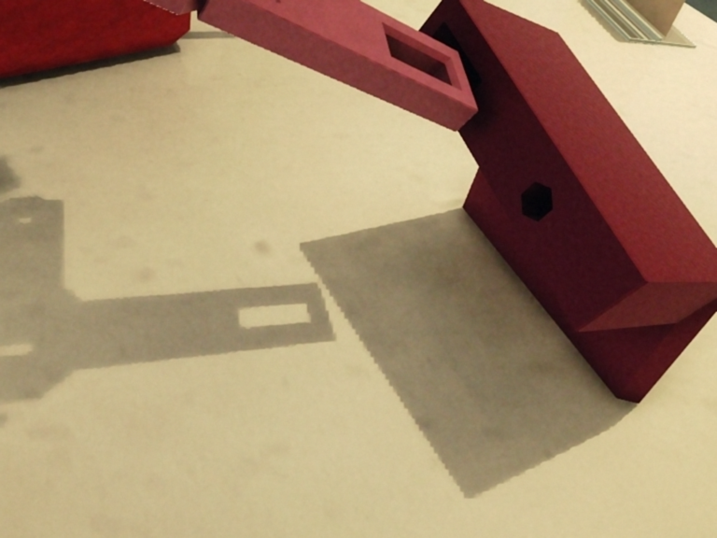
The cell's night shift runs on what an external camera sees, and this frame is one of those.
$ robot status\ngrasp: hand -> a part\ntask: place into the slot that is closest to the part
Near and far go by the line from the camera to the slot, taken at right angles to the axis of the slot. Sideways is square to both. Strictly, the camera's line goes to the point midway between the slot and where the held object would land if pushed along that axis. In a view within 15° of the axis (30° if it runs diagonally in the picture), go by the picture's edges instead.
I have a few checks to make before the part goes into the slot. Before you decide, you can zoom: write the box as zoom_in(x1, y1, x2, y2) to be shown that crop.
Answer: zoom_in(180, 0, 590, 410)
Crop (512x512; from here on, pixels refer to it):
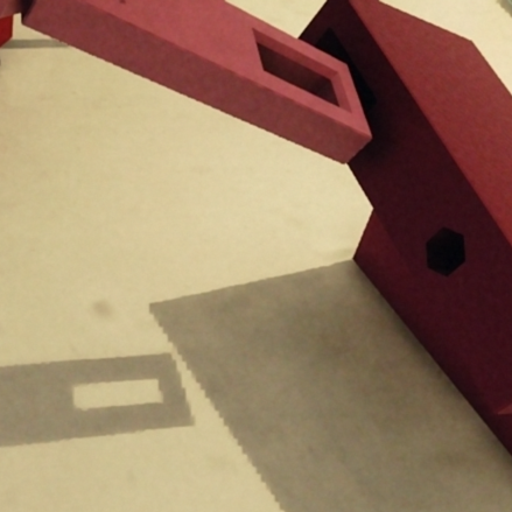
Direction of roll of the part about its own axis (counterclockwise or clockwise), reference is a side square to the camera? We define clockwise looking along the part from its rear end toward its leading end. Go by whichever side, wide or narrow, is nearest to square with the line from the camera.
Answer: clockwise
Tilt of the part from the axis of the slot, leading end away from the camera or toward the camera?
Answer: toward
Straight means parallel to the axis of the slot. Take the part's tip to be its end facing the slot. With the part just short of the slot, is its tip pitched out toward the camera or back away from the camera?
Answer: Out toward the camera
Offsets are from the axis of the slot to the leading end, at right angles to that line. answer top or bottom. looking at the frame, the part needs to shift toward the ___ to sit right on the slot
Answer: top
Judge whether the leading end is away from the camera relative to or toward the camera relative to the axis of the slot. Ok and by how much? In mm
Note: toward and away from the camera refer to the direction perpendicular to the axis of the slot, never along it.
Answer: toward, 8 mm
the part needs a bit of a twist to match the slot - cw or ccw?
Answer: ccw
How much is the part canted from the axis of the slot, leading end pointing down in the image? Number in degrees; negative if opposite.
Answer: 7.6
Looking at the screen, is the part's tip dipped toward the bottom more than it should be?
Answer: Yes
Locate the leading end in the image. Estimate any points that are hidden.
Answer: [346, 114]
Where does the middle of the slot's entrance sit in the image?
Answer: [338, 79]
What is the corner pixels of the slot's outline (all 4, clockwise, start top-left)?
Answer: [329, 25], [377, 100], [347, 134], [302, 60]
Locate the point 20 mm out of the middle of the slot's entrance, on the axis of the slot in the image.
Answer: [265, 56]
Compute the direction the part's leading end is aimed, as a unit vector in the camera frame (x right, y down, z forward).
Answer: [0.80, 0.20, 0.56]
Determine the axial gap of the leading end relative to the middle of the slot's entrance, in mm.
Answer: 4 mm
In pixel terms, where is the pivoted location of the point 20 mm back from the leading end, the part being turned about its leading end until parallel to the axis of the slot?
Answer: [270, 93]
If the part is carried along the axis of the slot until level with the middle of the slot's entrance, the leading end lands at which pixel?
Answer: [358, 117]
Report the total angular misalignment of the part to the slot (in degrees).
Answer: 13.0 degrees
